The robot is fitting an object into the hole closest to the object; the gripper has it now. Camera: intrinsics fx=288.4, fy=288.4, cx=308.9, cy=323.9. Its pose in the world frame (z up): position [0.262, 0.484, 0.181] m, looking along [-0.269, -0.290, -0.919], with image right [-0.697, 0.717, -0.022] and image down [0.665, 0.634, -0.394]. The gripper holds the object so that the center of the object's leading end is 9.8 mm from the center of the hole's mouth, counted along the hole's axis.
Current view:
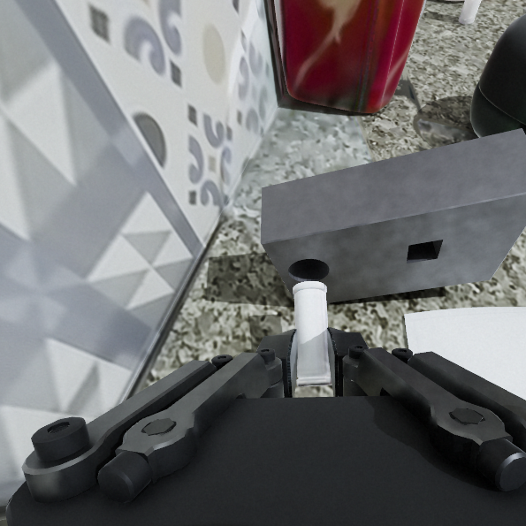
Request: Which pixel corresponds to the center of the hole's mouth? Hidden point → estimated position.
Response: [308, 271]

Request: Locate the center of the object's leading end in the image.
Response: [309, 286]

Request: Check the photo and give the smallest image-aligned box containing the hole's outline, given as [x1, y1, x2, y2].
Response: [288, 259, 329, 282]

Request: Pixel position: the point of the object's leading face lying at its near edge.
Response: [309, 280]

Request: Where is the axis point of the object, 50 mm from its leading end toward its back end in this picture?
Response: [314, 379]

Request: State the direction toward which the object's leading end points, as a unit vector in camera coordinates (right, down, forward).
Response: [-0.05, -0.97, 0.23]

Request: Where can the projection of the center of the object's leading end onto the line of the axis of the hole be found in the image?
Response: [309, 286]

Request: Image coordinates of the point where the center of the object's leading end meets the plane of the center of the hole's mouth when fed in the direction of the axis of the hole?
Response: [308, 271]

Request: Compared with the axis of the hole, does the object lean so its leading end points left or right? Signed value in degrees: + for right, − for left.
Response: 0

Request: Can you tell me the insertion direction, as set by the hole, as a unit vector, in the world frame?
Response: [-0.69, -0.73, 0.00]

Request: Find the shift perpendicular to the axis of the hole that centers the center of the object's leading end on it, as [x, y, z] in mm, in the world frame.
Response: [0.0, 0.0, 0.4]

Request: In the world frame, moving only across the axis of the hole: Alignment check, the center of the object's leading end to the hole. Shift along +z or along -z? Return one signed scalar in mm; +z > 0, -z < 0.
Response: +0.4

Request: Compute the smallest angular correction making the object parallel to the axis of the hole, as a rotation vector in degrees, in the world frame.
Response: [7, -7, 0]

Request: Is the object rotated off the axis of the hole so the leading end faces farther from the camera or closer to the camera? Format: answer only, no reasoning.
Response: closer

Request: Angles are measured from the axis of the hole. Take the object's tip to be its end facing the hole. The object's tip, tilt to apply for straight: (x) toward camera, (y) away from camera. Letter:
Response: y
